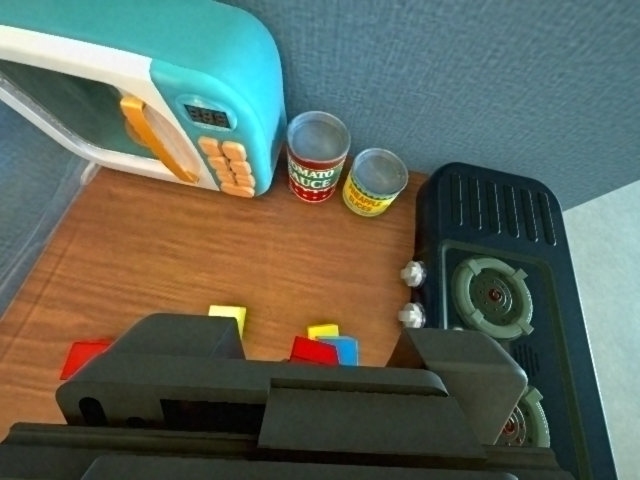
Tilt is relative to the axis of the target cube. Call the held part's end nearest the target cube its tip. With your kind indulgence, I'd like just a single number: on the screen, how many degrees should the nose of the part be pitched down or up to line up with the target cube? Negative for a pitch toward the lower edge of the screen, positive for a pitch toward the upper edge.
-15°

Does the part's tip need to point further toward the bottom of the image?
Yes

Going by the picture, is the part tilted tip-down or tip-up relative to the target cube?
tip-up

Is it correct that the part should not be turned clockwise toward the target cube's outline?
Yes

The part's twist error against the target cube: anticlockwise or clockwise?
The twist error is clockwise.

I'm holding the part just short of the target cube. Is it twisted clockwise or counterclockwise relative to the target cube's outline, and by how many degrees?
Clockwise, 12 degrees.

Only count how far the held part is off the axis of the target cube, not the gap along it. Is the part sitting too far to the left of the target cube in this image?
Yes

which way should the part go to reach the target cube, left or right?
right
